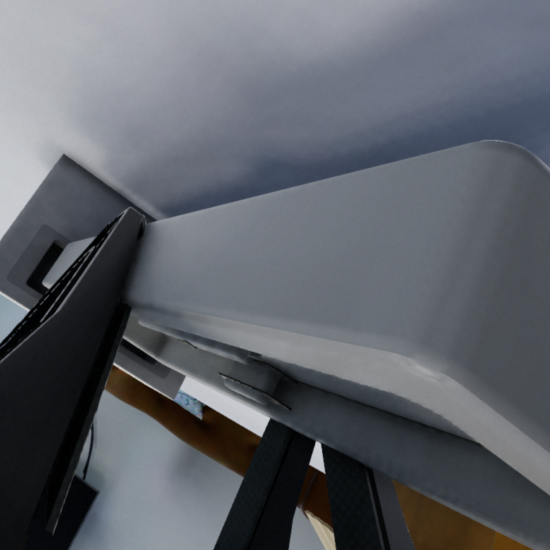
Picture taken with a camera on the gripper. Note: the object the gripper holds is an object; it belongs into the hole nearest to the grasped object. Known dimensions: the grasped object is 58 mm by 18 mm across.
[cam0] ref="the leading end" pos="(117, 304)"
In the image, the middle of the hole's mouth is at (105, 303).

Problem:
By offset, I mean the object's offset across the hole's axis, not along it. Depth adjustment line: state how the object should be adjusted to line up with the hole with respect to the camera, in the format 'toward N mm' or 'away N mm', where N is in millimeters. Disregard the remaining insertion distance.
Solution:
toward 3.0 mm

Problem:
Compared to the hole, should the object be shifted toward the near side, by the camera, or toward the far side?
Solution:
Toward the near side, 3.0 mm.

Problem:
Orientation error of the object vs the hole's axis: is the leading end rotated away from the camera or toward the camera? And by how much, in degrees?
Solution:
0°
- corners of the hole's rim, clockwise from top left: (55, 238), (178, 320), (153, 366), (24, 283)
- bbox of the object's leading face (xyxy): [40, 242, 186, 365]
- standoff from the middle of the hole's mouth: 6.1 mm
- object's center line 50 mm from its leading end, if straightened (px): (168, 312)
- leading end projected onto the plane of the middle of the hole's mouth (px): (112, 304)
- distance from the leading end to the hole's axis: 3.0 mm
